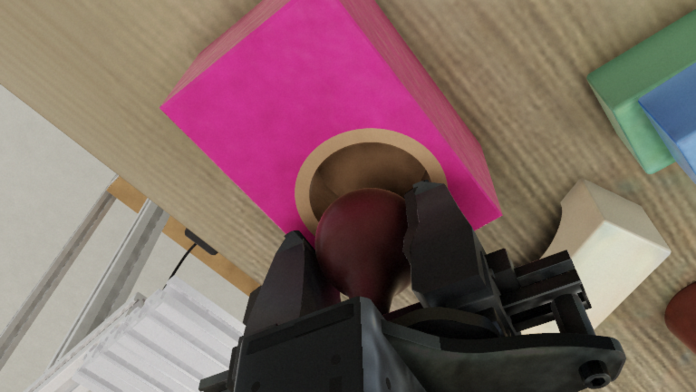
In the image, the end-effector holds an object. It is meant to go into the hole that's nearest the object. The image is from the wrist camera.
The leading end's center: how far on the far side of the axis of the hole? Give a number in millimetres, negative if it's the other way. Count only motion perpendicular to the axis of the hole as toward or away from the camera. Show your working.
Leading end at (370, 226), hole at (371, 197)
Gap along the axis ≈ 2.9 mm
Pushed straight in, it lands at (370, 220)
Its miss has a component of 23.5 px to the far side
Scale that way ≈ 2.69 px/mm
Offset = 23.5 / 2.69 = 8.7 mm
So: 8.7
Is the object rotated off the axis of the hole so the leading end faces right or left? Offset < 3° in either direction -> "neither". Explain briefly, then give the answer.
Leading end at (370, 226)
30 mm back along its center line: (370, 290)
If it were straight, that would be at (369, 292)
The difference has a component of 1.1 px right
At about 3.76 px/mm, that's 1.1 / 3.76 = 0.3 mm
Its back end leans asin(0.3 / 30) = 1° that way, so its leading end points left
So: neither
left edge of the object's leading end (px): (323, 225)
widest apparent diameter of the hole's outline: 124 px
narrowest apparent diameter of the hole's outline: 104 px
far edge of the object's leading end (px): (370, 264)
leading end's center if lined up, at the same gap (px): (370, 202)
